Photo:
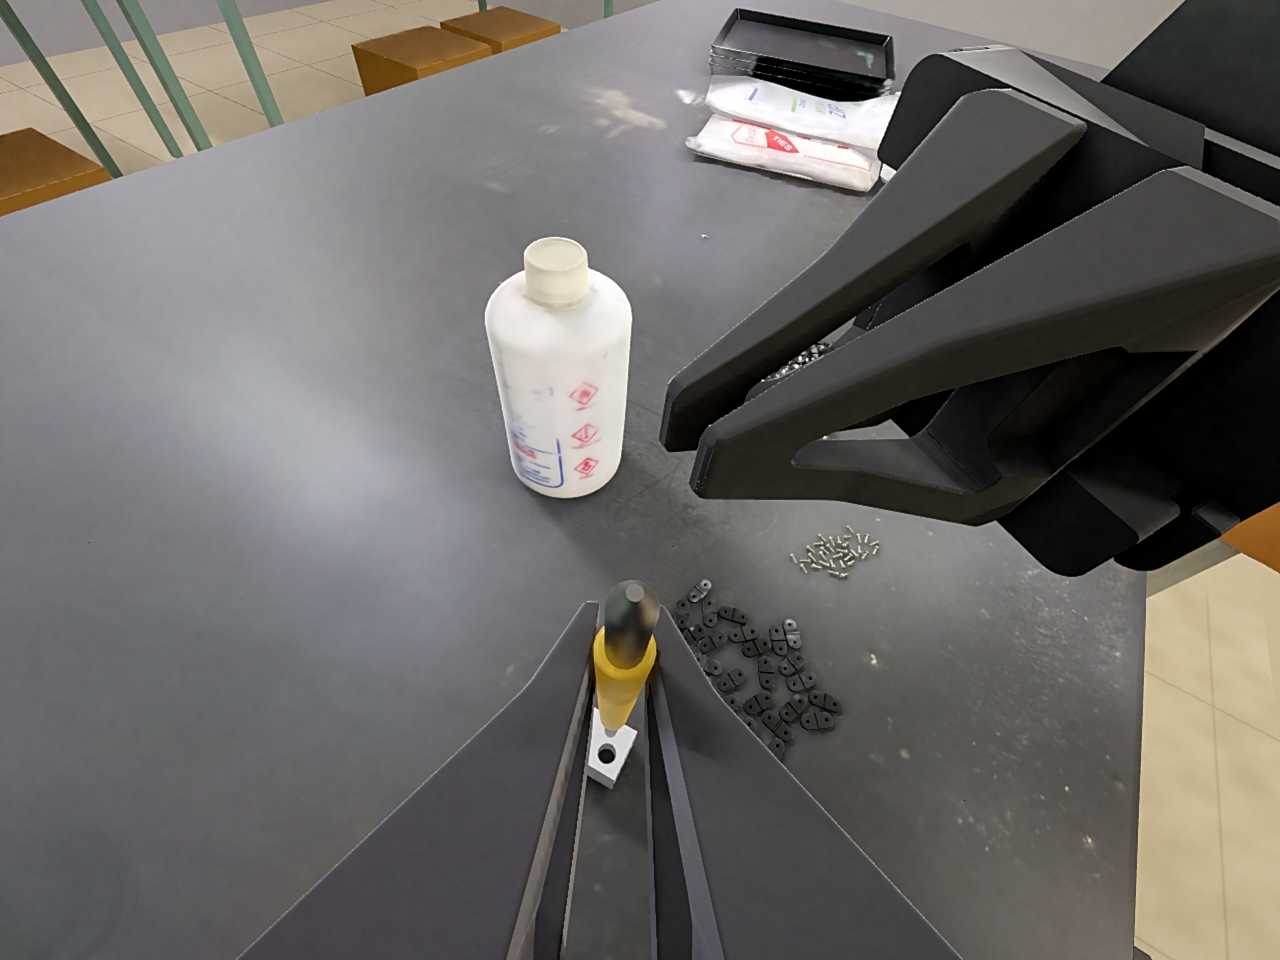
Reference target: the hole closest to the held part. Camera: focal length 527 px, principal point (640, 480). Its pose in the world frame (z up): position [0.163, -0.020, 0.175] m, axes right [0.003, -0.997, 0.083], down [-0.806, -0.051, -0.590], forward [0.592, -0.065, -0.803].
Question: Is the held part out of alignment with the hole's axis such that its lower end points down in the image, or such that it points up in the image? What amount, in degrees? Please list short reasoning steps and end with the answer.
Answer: Lower end at (610, 730)
50 mm back along its center line: (611, 724)
If it were straight, that would be at (615, 707)
The difference has a component of 16.2 px down in the image
At about 2.41 px/mm, that's 16.2 / 2.41 = 6.7 mm
Its back end leans asin(6.7 / 50) = 8° that way, so its lower end points up in the image
So: 8° up
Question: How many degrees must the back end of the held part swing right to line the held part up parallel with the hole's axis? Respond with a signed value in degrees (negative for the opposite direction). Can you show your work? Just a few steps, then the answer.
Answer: Lower end at (610, 730)
50 mm back along its center line: (611, 724)
If it were straight, that would be at (615, 707)
The difference has a component of 2.6 px left
At about 2.25 px/mm, that's 2.6 / 2.25 = 1.2 mm
Its back end leans asin(1.2 / 50) = 1° that way, so its lower end points right
So: 1
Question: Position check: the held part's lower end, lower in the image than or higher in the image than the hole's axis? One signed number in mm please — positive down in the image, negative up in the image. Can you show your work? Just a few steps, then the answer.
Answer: Lower end at (610, 730), hole at (606, 753)
Gap along the axis ≈ 26.8 mm
Pushed straight in, it lands at (608, 740)
Its miss has a component of 12.9 px up in the image
Scale that way ≈ 1.97 px/mm
Offset = 12.9 / 1.97 = 6.5 mm
So: -6.5
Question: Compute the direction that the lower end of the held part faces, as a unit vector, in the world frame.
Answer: [0.13, -0.02, -0.99]
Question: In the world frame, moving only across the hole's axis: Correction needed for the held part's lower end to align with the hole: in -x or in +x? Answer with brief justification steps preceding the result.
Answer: Move right ≈ -0.9 mm, along [0.00, -1.00, 0.00]
Move down in the image ≈ 6.5 mm, along [-1.00, 0.00, 0.00]
x: -0.9 × 0.0 + 6.5 × -1.0 = -6.5 mm
So: -x
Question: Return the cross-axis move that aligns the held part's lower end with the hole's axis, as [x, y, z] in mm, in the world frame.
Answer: [-6.5, 0.9, 0.0]
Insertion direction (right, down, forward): [-0.08, 0.59, 0.80]
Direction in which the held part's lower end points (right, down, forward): [-0.06, 0.48, 0.88]
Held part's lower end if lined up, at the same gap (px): (608, 744)
